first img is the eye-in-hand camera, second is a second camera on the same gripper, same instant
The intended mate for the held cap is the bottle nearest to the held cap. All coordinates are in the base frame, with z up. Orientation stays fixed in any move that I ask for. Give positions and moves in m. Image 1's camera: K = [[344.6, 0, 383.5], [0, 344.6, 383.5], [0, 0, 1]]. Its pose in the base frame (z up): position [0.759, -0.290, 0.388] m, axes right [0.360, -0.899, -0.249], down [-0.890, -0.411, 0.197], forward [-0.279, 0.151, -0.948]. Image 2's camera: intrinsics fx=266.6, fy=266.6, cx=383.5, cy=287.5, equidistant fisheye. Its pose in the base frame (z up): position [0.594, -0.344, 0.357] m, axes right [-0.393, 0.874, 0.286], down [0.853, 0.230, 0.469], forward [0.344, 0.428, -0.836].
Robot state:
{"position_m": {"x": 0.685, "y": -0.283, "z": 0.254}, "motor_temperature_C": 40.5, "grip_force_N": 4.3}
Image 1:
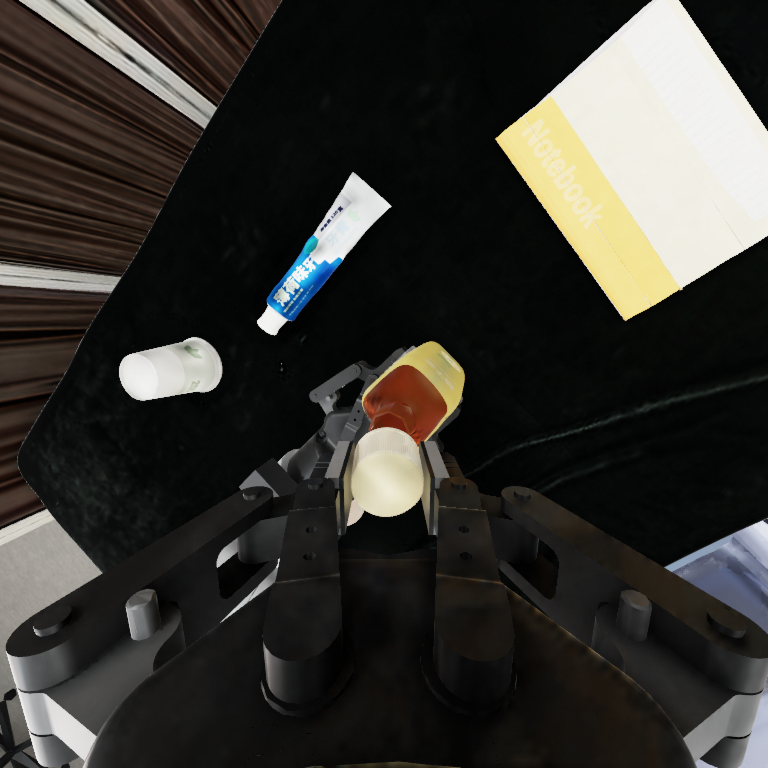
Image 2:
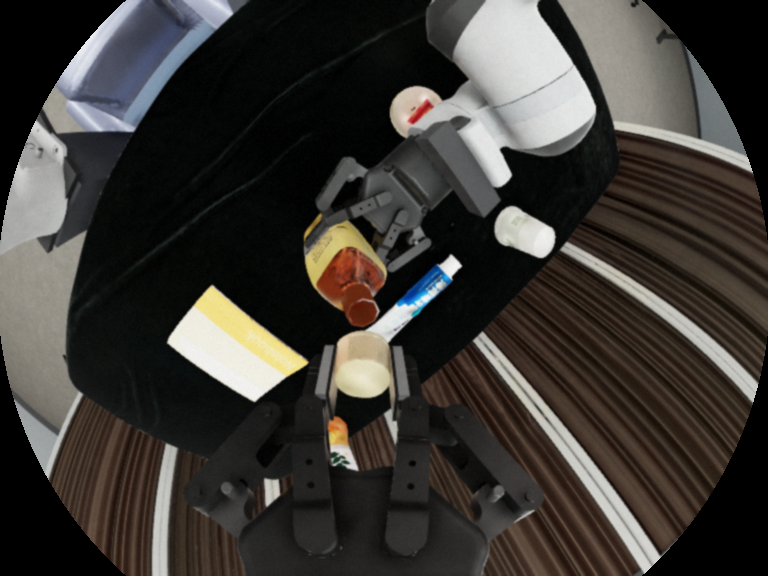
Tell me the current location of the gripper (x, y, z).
{"x": 0.685, "y": -0.283, "z": 0.254}

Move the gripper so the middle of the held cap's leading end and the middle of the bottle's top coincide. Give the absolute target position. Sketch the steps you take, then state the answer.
Now at {"x": 0.685, "y": -0.283, "z": 0.254}
Move by {"x": -0.004, "y": 0.008, "z": -0.037}
x: 0.685 - 0.004 = 0.681
y: -0.283 + 0.008 = -0.275
z: 0.254 - 0.037 = 0.217
So: {"x": 0.681, "y": -0.275, "z": 0.217}

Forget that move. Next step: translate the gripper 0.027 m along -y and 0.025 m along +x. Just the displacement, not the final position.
{"x": 0.025, "y": -0.027, "z": 0.000}
